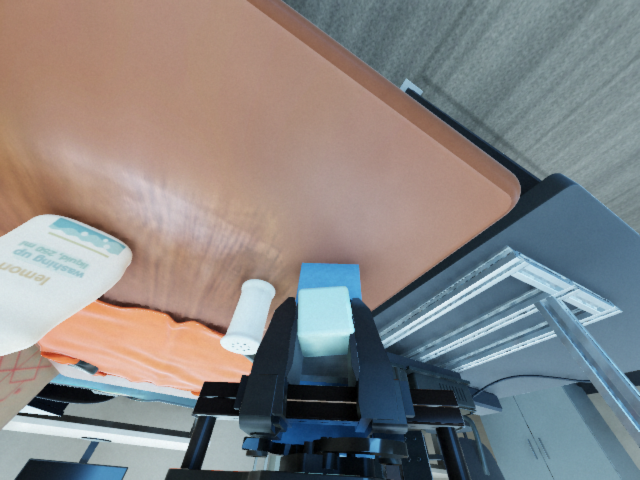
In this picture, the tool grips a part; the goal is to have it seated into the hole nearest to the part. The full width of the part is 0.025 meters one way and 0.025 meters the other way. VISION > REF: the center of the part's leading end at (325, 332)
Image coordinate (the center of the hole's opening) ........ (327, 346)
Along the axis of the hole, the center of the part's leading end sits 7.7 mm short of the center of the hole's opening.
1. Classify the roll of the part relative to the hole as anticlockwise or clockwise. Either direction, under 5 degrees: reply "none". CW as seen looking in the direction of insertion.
Anticlockwise
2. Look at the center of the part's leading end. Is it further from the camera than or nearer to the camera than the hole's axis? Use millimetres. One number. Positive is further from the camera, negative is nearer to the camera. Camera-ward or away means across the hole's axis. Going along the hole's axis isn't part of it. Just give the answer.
4.5
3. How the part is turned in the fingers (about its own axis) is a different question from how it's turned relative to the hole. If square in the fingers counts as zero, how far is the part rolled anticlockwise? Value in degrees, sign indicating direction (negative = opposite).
5.4
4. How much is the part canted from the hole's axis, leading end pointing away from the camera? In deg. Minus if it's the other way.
1.1
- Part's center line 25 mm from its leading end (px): (324, 308)
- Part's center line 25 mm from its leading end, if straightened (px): (325, 307)
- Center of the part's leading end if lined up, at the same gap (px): (327, 340)
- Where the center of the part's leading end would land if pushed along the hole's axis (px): (326, 338)
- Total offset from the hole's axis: 4.5 mm
